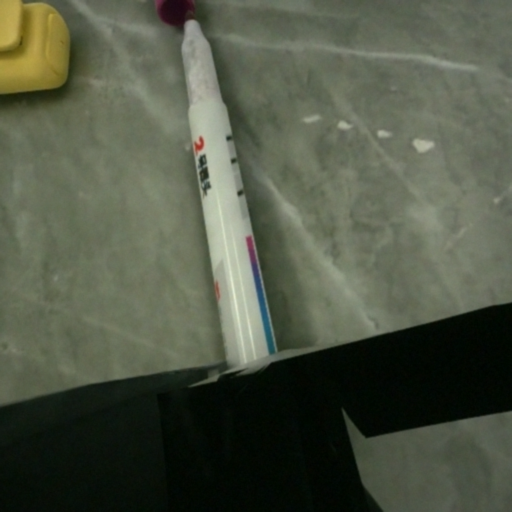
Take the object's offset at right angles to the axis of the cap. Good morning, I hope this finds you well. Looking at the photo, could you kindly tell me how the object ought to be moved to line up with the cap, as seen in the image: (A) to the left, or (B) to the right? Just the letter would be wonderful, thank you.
A
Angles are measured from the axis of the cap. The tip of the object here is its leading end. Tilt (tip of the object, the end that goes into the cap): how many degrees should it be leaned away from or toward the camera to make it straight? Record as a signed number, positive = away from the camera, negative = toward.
-8.3°
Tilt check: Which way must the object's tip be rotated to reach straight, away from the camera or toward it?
The tip must be rotated 8.3° toward the camera.
